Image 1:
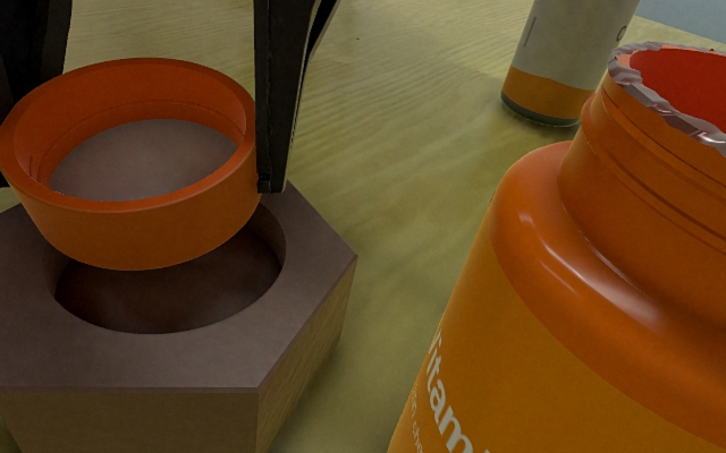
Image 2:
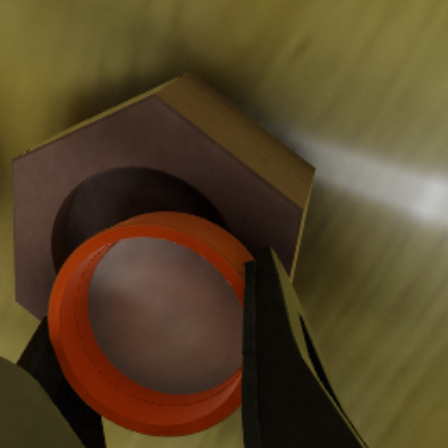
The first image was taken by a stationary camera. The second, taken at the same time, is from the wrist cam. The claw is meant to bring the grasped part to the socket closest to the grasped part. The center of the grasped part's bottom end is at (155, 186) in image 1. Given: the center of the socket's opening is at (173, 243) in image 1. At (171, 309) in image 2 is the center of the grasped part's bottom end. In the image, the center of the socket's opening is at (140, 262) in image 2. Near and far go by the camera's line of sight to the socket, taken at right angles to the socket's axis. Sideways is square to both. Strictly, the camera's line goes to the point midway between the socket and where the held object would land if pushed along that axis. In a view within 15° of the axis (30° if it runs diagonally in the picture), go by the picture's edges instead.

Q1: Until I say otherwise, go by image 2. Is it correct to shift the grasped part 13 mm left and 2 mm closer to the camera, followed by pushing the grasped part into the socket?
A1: No. Swing the grasped part's back end 5.8° right and 9.3° farther from the camera, pivoting on its leading end. Then make that move, and guide it straight in.
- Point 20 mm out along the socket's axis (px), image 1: (165, 169)
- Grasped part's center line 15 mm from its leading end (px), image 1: (140, 136)
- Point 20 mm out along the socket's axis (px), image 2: (112, 297)
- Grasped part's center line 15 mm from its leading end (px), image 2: (153, 329)
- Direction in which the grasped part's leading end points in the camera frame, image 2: [0.37, -0.24, 0.90]
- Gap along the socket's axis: 7 mm
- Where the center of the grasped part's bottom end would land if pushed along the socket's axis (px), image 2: (178, 297)
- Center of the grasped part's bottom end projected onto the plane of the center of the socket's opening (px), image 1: (158, 209)
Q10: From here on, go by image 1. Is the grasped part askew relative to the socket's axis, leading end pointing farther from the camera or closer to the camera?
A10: Farther
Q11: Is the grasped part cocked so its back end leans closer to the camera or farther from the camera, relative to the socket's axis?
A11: Closer
